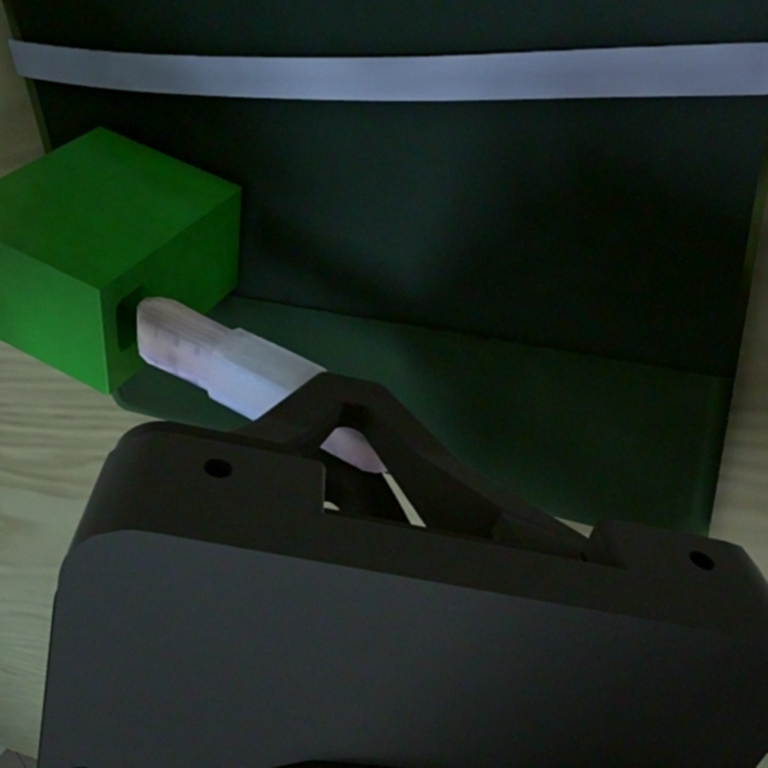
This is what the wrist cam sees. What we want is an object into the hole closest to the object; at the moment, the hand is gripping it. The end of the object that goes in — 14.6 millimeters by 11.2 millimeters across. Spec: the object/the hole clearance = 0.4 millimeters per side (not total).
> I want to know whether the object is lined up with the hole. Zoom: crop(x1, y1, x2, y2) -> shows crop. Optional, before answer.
crop(20, 200, 310, 490)
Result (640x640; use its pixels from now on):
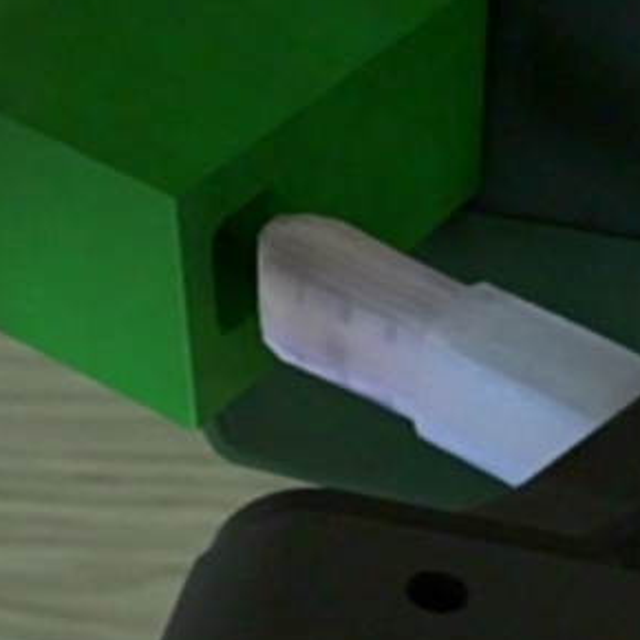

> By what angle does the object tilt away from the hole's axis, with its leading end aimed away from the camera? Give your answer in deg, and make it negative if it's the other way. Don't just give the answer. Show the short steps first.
If it were straight, the object would be seen about 60° from end-on
It's seen about 63° from end-on
Its rear end leans 63 - 60 = 3° farther from the camera, so its leading end points closer to the camera
Answer: -3

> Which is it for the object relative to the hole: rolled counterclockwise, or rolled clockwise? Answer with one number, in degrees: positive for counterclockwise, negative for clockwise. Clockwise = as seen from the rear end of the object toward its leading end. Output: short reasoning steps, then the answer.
Across its leading end, its midline runs from (248,289) to (293,252)
Matched to the hole, that would run from (248,289) to (293,251)
So it's rolled about 1° clockwise
Answer: -1

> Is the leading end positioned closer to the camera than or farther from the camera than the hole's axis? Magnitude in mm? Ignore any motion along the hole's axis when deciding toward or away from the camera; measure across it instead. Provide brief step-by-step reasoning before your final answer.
Leading end at (271,270), hole at (251,258)
Gap along the axis ≈ 6.5 mm
Pushed straight in, it lands at (218,244)
Its miss has a component of 36.1 px closer to the camera
Scale that way ≈ 5.18 px/mm
Offset = 36.1 / 5.18 = 7.0 mm
Answer: 7.0 mm closer

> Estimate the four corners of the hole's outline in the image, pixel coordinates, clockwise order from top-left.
(209,230), (285,173), (290,284), (218,343)

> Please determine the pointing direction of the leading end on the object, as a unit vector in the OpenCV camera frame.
[-0.89, -0.42, 0.19]

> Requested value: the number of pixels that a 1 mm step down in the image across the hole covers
9.5
